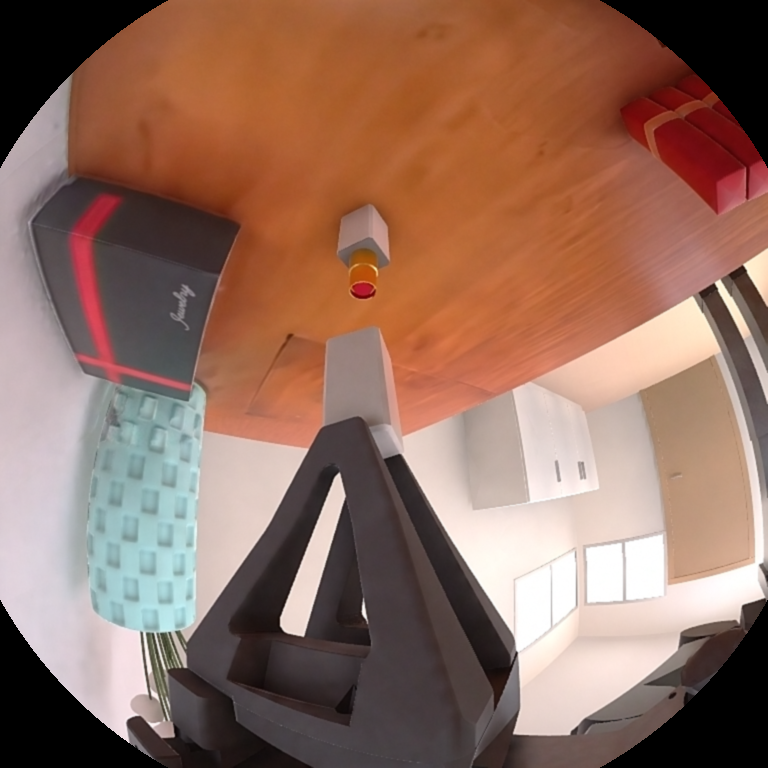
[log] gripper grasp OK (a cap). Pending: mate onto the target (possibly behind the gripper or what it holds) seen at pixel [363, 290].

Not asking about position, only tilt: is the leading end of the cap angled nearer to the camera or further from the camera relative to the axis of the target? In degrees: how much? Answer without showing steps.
Further, 15°
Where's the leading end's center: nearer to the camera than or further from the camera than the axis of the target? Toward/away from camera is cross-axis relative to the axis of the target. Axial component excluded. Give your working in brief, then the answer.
Leading end at (359, 351), target at (363, 290)
Gap along the axis ≈ 35.6 mm
Pushed straight on, it lands at (360, 286)
Its miss has a component of 4.3 px nearer to the camera
Scale that way ≈ 1.44 px/mm
Offset = 4.3 / 1.44 = 3.0 mm
So: Nearer
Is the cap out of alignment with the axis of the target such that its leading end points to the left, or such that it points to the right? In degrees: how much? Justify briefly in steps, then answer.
Leading end at (359, 351)
30 mm back along its center line: (363, 413)
If it were straight, that would be at (359, 423)
The difference has a component of 3.9 px to the right
At about 2.88 px/mm, that's 3.9 / 2.88 = 1.4 mm
Its tail end leans asin(1.4 / 30) = 3° that way, so its leading end points to the left
So: Left, 3°
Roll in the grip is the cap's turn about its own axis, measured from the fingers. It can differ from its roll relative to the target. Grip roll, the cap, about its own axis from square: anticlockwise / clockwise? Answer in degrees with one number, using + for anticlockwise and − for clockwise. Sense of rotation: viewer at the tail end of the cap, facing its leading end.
-13
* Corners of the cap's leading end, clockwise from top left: (324, 339), (377, 324), (391, 362), (344, 374)
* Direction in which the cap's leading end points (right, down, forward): [-0.09, -0.77, 0.64]
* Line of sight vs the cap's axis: 44°
